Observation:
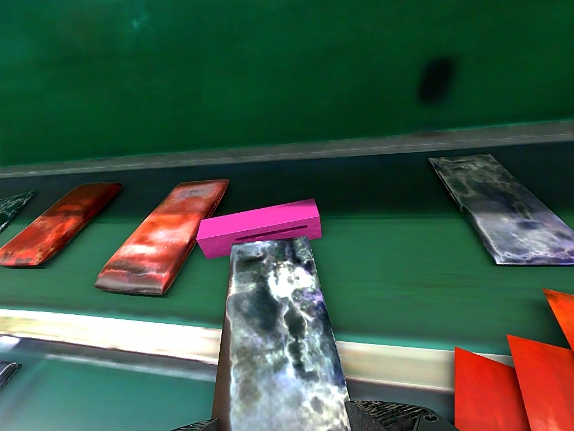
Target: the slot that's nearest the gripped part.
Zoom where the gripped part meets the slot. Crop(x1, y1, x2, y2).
crop(120, 121, 430, 431)
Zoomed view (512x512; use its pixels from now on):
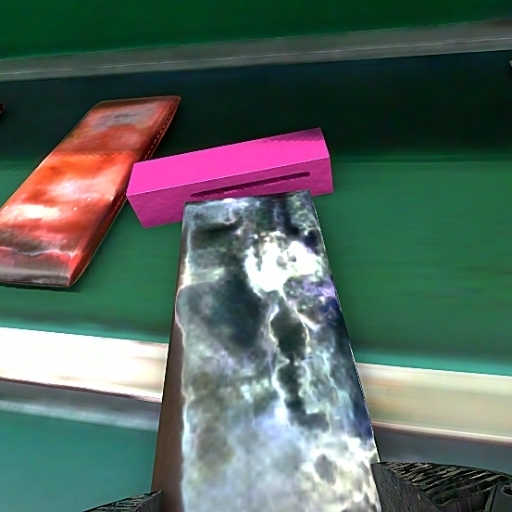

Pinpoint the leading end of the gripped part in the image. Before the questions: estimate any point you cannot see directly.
(247, 196)

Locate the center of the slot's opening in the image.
(250, 185)

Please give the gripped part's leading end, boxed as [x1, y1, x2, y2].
[185, 188, 309, 202]

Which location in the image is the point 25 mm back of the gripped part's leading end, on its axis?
(249, 224)

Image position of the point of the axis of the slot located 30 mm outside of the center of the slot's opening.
(252, 219)

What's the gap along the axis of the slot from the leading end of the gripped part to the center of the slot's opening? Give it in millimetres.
11.6 mm

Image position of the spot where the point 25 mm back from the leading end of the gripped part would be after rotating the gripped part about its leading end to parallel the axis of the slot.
(250, 226)

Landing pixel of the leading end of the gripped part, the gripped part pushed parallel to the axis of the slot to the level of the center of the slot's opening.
(247, 183)

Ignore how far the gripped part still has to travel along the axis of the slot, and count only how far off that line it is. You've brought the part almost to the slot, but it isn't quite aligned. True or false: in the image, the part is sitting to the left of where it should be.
True

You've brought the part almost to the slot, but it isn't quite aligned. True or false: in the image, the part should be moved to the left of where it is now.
False

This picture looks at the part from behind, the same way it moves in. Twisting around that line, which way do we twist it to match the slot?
Counterclockwise.

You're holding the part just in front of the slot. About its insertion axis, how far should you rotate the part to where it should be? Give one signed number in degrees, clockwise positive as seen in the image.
-7°

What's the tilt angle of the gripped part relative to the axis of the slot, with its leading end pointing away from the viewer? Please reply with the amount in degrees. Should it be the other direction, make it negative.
+3

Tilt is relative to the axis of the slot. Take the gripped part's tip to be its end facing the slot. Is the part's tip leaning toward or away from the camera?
It's leaning away from the camera.
